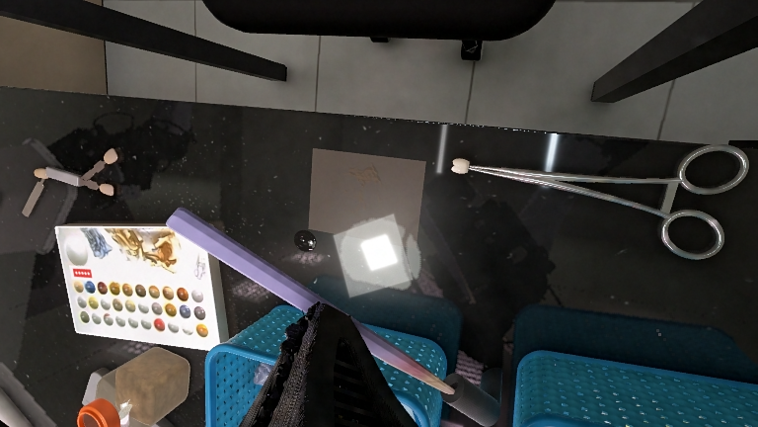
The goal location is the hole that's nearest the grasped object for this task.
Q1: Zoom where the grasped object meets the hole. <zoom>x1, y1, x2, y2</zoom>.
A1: <zoom>400, 327, 500, 427</zoom>
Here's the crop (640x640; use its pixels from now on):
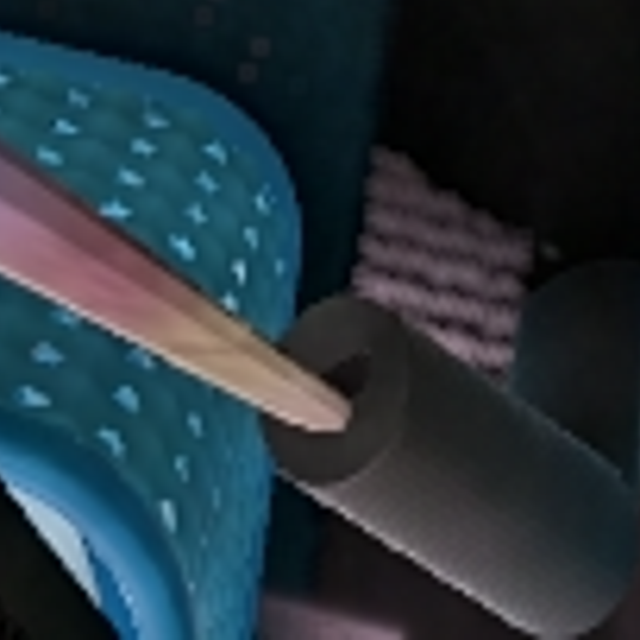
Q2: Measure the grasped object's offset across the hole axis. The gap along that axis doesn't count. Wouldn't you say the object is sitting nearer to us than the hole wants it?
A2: Yes
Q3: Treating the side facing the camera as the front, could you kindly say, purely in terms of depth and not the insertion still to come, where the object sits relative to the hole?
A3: In front of it
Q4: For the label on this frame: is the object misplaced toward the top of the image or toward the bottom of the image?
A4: Bottom
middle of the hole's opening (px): (333, 387)
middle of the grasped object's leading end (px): (339, 424)
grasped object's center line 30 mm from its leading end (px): (68, 252)
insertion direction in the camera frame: [0.69, 0.59, 0.42]
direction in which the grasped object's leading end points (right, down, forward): [0.70, 0.58, 0.42]
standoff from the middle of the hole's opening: 1.6 mm
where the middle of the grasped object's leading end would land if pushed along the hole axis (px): (352, 432)
